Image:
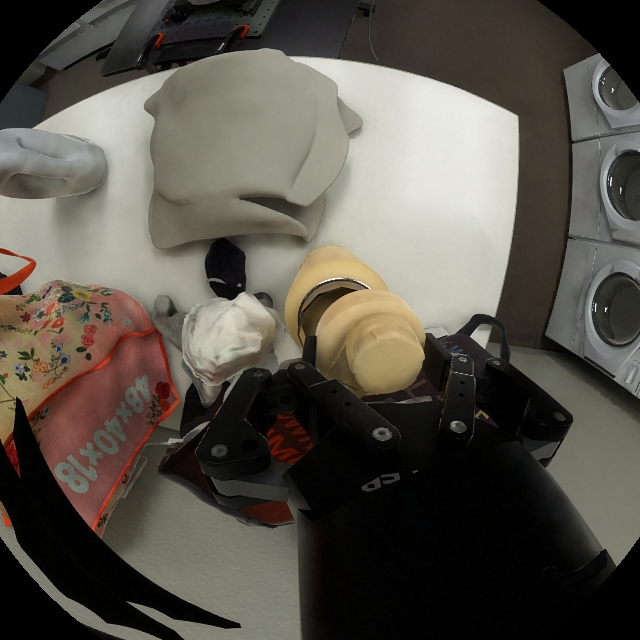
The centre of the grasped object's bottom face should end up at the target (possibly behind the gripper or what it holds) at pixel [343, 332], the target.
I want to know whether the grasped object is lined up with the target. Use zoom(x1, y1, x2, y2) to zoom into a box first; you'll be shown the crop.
zoom(230, 230, 460, 460)
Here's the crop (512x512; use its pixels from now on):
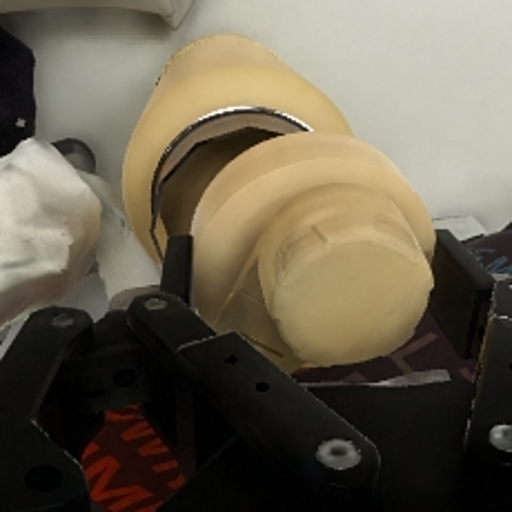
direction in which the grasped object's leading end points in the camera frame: [-0.02, -0.46, 0.89]
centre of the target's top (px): [252, 227]
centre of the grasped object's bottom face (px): [304, 238]
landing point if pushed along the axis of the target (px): [301, 230]
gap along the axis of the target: 6.4 mm
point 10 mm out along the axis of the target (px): [255, 239]

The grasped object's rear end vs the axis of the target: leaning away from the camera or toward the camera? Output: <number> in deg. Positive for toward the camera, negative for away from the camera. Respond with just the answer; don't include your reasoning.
-9

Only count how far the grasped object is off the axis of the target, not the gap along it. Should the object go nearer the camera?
Yes
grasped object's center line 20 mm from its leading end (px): [317, 276]
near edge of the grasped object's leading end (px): [274, 136]
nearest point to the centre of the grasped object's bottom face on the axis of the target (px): [254, 235]
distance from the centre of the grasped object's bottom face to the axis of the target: 15.3 mm
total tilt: 9°
